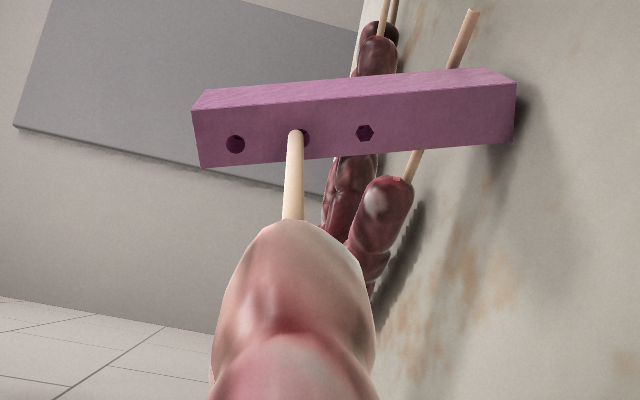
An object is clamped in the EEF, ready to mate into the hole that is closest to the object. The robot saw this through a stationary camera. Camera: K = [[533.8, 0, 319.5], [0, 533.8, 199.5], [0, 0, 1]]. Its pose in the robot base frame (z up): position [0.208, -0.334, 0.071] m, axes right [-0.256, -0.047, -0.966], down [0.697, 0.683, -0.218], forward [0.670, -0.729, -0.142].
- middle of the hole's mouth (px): (300, 138)
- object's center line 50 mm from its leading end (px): (294, 209)
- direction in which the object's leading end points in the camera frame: [-0.04, -0.38, 0.92]
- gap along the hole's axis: 2.5 mm
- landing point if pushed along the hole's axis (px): (295, 134)

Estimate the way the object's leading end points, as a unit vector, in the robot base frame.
[0.36, -0.93, -0.01]

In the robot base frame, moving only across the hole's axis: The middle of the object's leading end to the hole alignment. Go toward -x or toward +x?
+x

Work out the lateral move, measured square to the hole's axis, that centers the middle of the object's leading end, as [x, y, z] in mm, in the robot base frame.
[1.0, 0.4, -1.5]

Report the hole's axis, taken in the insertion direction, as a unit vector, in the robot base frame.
[0.36, -0.93, 0.00]

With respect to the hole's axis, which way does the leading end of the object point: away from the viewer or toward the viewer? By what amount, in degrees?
away, 1°

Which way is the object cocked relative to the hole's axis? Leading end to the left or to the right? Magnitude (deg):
right, 1°

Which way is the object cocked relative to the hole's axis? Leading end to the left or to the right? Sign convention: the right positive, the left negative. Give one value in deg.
1

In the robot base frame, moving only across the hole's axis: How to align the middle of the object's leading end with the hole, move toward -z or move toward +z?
-z

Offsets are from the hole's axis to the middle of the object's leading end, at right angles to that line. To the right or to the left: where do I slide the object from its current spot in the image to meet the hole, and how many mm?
To the right, 1.2 mm

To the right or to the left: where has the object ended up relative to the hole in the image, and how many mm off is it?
To the left, 1.2 mm

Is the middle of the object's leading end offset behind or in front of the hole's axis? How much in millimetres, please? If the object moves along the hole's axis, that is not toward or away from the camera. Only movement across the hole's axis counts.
in front, 1.4 mm
